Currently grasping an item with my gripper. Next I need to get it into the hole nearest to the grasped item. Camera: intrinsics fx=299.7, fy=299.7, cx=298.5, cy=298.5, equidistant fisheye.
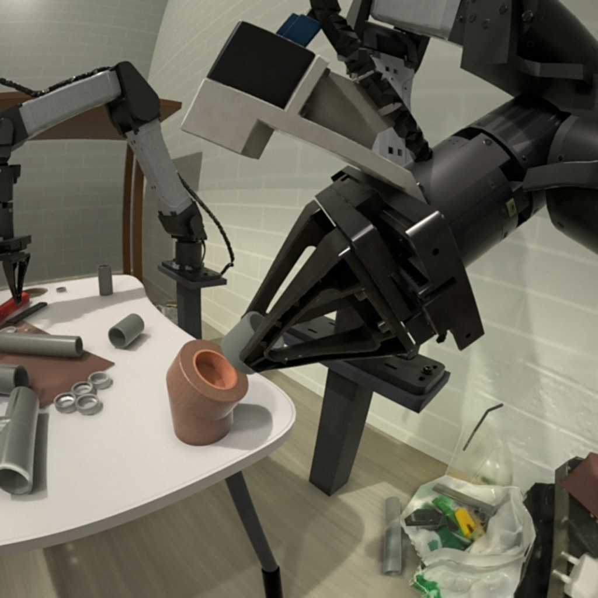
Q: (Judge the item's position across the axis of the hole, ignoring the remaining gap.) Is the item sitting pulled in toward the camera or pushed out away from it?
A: Pulled in toward the camera, 17 mm.
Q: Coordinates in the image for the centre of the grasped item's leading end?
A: x=239, y=354
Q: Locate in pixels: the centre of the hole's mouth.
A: x=215, y=368
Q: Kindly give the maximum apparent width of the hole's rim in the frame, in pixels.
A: 45 px
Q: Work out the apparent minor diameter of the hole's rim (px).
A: 28 px
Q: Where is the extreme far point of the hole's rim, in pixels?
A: x=224, y=358
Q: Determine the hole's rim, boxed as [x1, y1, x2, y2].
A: [195, 351, 235, 387]
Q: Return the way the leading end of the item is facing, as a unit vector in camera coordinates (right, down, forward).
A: [-0.70, 0.65, 0.30]
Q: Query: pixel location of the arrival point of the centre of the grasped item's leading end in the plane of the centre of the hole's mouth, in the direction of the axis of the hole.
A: x=212, y=388
